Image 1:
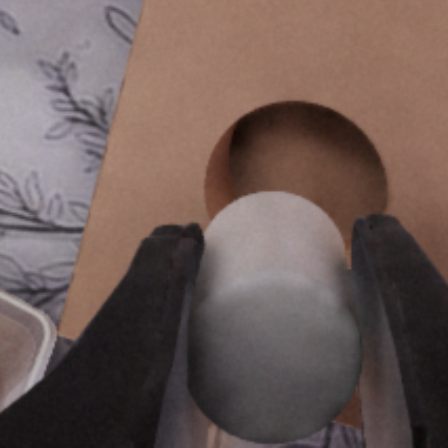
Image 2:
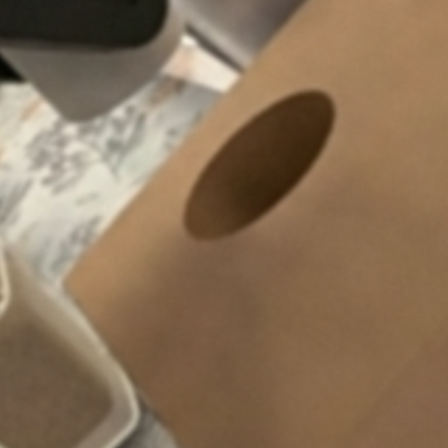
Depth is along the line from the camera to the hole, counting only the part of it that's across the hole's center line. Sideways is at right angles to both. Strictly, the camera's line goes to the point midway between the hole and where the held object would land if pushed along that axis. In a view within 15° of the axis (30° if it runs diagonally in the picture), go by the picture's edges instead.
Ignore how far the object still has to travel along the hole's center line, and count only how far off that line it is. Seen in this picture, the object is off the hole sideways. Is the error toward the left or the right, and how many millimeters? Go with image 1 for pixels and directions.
Toward the right, 1.5 mm

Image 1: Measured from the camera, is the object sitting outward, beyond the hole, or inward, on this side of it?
Outward

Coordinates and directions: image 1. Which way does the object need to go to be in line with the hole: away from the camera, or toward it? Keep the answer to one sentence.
It needs to go toward the camera.

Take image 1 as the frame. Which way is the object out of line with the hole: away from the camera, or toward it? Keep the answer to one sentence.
It is out of line away from the camera.

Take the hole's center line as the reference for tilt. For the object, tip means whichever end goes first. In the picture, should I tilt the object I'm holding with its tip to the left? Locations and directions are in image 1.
No

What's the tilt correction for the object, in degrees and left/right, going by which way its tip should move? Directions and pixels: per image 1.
7° right

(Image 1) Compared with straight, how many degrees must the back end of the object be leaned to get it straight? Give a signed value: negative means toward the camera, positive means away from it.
+5°
